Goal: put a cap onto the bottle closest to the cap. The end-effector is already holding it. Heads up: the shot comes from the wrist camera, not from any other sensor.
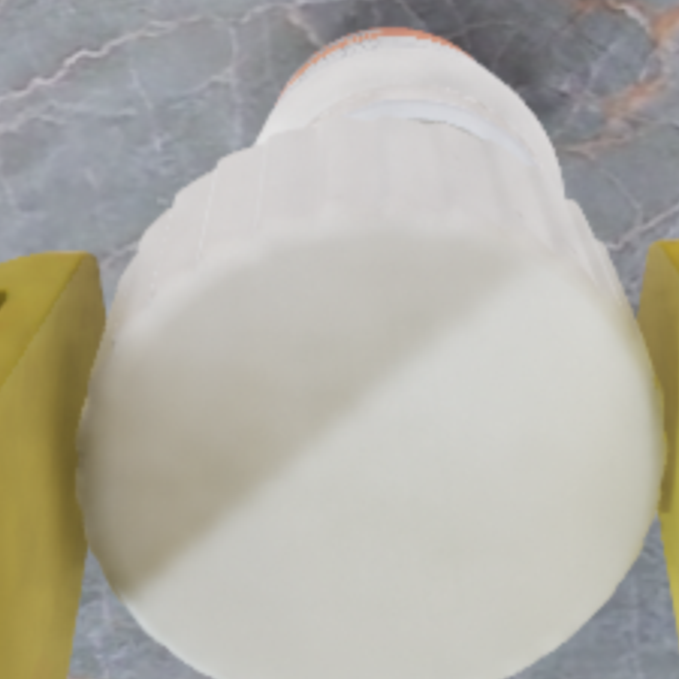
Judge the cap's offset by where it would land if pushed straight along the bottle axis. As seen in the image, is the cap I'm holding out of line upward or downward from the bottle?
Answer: upward

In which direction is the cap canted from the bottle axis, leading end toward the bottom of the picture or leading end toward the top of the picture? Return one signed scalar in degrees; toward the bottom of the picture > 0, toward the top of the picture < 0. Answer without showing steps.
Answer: -15

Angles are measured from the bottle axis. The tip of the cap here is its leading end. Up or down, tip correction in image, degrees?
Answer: Down 15°

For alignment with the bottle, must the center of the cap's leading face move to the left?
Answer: no

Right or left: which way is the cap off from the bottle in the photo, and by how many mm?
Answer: Left, 5 mm

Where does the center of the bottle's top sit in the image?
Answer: [412, 252]

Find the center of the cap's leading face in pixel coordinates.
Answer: [370, 356]

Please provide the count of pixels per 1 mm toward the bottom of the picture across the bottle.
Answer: 8.6

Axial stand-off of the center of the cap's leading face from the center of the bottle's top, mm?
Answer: Unclear when looking along the axis: probably 35 to 50 mm. A look from the side would help.

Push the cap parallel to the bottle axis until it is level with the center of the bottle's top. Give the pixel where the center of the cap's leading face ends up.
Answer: [368, 237]
